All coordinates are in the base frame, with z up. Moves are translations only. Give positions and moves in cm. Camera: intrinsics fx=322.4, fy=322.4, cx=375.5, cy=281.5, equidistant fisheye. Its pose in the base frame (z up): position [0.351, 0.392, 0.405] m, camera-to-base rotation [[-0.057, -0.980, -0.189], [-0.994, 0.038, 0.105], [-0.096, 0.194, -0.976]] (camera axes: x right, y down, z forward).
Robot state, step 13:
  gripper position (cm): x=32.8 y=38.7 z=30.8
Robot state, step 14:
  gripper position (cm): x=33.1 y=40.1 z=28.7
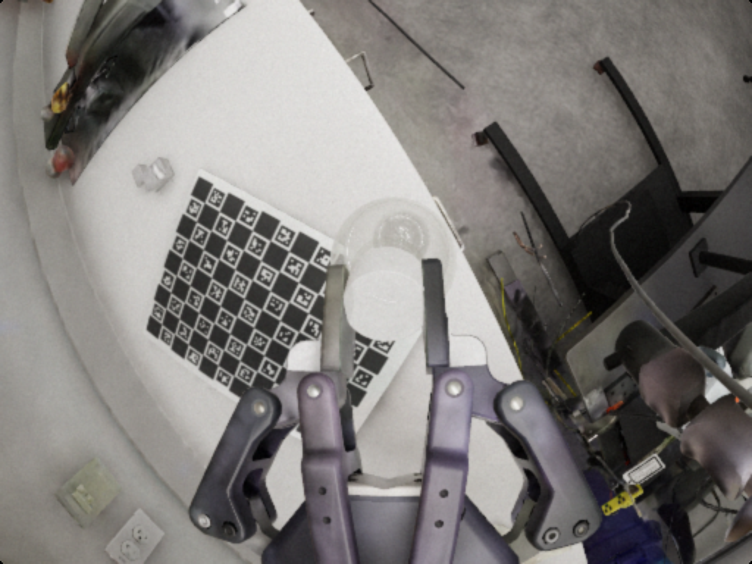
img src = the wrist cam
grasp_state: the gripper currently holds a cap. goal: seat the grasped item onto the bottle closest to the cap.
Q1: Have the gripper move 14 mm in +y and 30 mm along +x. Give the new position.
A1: x=36.1 y=41.5 z=28.7

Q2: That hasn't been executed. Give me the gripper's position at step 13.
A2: x=32.8 y=38.7 z=30.8
